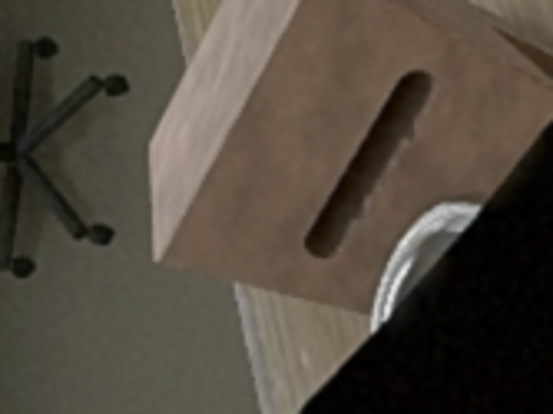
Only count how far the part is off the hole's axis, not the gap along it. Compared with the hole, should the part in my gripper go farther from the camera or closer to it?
It should go closer to the camera.
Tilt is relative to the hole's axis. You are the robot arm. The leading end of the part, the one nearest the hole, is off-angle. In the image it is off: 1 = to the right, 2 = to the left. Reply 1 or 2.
2
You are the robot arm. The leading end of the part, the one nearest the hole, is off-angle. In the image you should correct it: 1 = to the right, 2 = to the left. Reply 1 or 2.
1
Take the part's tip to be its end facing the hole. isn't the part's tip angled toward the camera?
yes
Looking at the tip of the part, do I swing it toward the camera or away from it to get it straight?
Away
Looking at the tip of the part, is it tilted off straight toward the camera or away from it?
Toward
